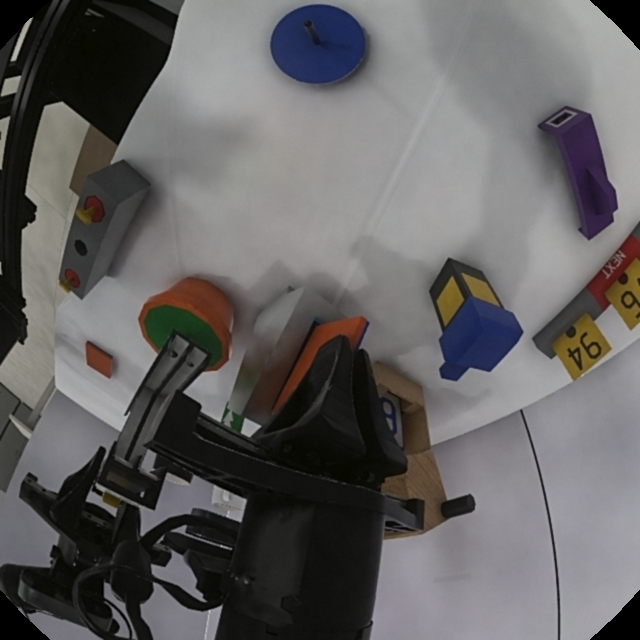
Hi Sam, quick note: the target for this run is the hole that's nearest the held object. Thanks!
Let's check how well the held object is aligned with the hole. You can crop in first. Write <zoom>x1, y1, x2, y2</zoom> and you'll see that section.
<zoom>190, 260, 390, 460</zoom>
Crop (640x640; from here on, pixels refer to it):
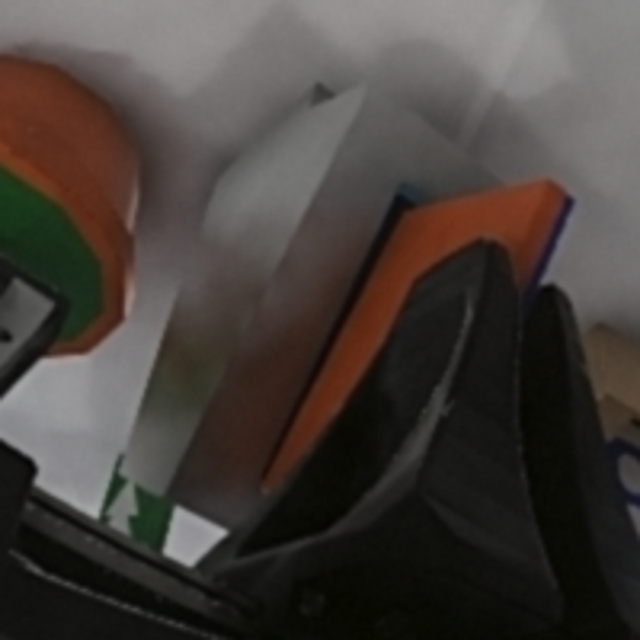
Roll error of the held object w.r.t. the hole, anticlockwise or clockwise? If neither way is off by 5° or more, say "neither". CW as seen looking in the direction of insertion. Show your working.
Across its leading end, its midline runs from (273, 497) to (416, 218)
Matched to the hole, that would run from (279, 500) to (412, 215)
So it's rolled about 2° clockwise
=> neither
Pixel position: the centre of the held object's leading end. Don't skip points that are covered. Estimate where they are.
(348, 352)
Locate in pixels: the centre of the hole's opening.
(346, 339)
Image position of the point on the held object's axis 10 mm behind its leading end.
(371, 352)
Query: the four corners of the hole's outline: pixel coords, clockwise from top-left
(397, 191), (425, 211), (293, 496), (259, 479)
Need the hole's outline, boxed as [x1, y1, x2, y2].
[259, 191, 425, 496]
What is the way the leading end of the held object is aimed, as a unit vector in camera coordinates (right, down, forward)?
[-0.55, 0.14, 0.83]
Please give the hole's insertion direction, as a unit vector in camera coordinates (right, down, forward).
[-0.55, 0.13, 0.83]
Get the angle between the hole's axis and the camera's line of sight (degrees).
29
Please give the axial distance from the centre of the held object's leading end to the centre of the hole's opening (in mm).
0.3
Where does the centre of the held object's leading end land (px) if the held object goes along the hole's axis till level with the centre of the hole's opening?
(347, 352)
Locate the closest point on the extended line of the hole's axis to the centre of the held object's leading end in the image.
(347, 339)
